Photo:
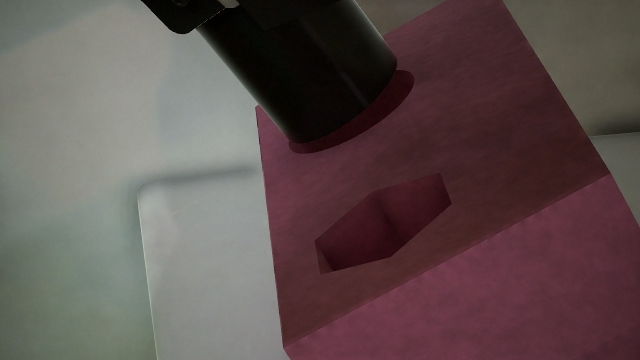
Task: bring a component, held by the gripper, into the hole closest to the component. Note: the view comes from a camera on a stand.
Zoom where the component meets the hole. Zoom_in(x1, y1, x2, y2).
zoom_in(180, 0, 410, 230)
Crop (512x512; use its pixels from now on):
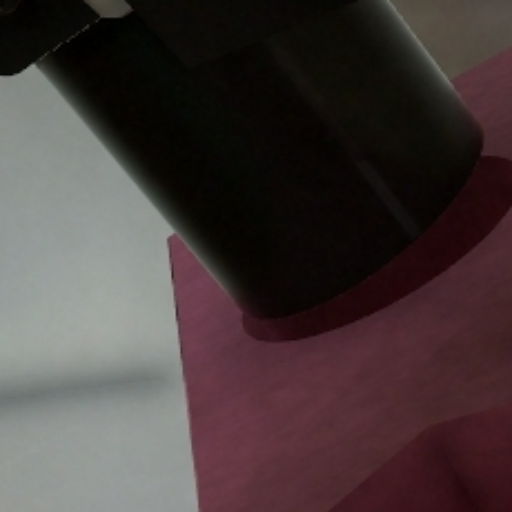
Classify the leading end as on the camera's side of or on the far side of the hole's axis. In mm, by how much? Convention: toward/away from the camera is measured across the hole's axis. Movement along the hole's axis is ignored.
Far side, 1 mm
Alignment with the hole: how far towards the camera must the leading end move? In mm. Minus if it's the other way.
+1
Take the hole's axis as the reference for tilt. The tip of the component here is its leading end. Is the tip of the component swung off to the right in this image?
Yes.
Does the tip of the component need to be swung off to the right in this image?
No.
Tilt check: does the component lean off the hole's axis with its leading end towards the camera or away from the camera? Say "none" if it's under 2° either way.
none
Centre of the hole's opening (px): x=380, y=247
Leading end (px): x=360, y=217
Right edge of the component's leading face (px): x=481, y=124
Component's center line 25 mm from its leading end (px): x=241, y=66
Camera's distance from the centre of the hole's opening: 48.4 cm
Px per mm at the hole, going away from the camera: 2.6
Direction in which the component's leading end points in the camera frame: [0.59, 0.72, 0.37]
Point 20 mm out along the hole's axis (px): x=302, y=115
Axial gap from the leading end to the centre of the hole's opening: 5 mm
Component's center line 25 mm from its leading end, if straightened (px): x=262, y=50
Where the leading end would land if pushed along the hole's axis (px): x=378, y=247
